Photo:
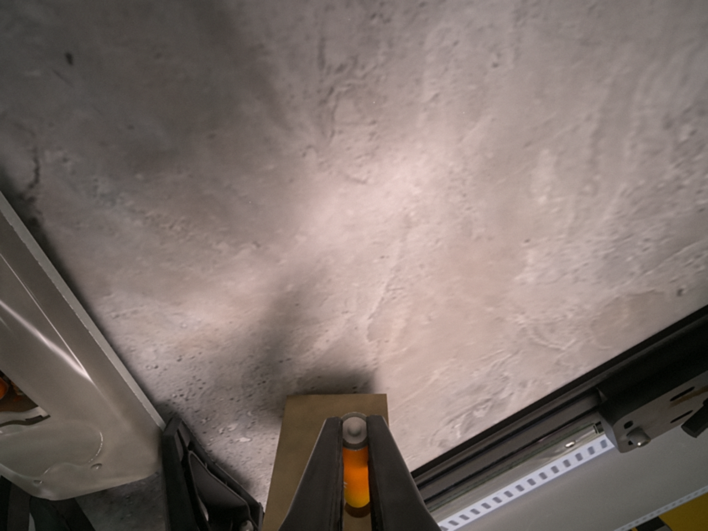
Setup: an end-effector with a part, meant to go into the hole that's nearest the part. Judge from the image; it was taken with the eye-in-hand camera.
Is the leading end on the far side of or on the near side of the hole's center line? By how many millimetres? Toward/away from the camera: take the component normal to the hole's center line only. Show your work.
Leading end at (357, 490), hole at (358, 497)
Gap along the axis ≈ 4.3 mm
Pushed straight in, it lands at (358, 496)
Its miss has a component of 1.6 px to the far side
Scale that way ≈ 3.21 px/mm
Offset = 1.6 / 3.21 = 0.5 mm
So: Far side, 0.5 mm

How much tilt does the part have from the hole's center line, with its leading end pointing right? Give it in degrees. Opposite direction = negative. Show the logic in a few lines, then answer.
Leading end at (357, 490)
30 mm back along its center line: (355, 451)
If it were straight, that would be at (353, 446)
The difference has a component of 1.3 px right
At about 3.43 px/mm, that's 1.3 / 3.43 = 0.4 mm
Its back end leans asin(0.4 / 30) = 1° that way, so its leading end points left
So: -1

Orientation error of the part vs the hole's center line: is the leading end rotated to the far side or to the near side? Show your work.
If it were straight, the part would be seen about 21° from end-on
It's seen about 18° from end-on
Its back end leans 21 - 18 = 3° to the near side, so its leading end points to the far side
So: Far side

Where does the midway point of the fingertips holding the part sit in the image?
(354, 440)

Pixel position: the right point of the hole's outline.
(375, 495)

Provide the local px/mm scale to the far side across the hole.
3.2

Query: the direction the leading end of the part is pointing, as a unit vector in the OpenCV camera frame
[0.03, 0.78, 0.62]

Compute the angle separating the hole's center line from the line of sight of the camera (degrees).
21°
